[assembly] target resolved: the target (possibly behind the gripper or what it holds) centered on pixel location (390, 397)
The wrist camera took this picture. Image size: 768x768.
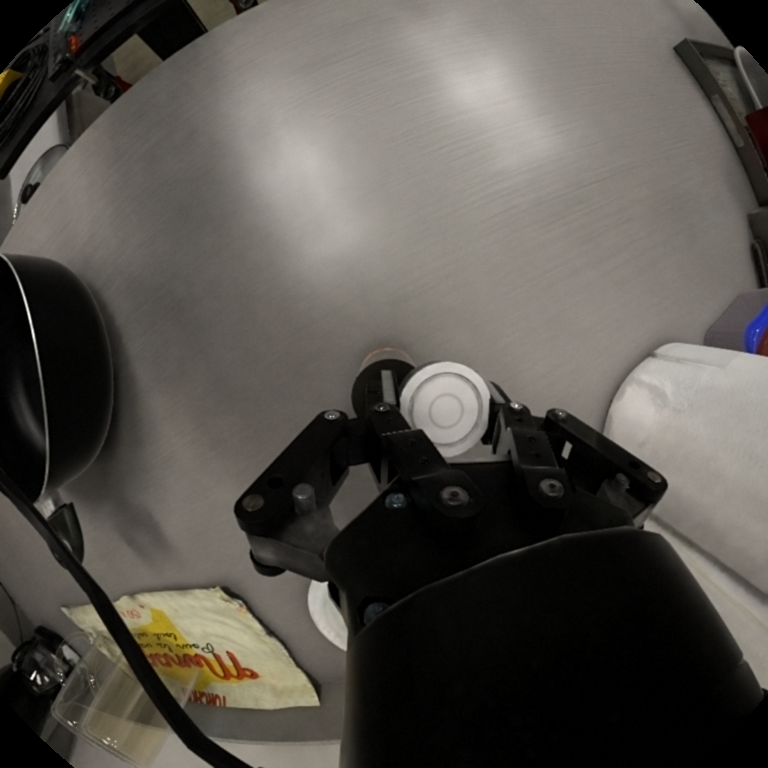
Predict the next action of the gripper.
Swing the grasped cap's rear end 4° left and 4° down in the image, pivoting on its leading end. Move the grasped cap 21 mm left and 2 mm down in the image. Then push it straight on.
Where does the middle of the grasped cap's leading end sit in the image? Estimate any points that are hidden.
(439, 405)
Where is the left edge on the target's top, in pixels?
(350, 397)
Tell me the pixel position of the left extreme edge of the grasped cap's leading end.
(394, 406)
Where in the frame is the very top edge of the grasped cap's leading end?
(440, 360)
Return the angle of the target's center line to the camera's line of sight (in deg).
13°
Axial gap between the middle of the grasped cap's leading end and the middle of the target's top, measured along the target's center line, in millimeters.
Can't tell exactly from nearly end-on: about 15 to 34 mm. A look from the side would help.
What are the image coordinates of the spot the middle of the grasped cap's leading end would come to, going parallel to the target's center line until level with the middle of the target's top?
(431, 393)
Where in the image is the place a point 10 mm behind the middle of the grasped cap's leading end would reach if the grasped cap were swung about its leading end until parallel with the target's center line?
(443, 411)
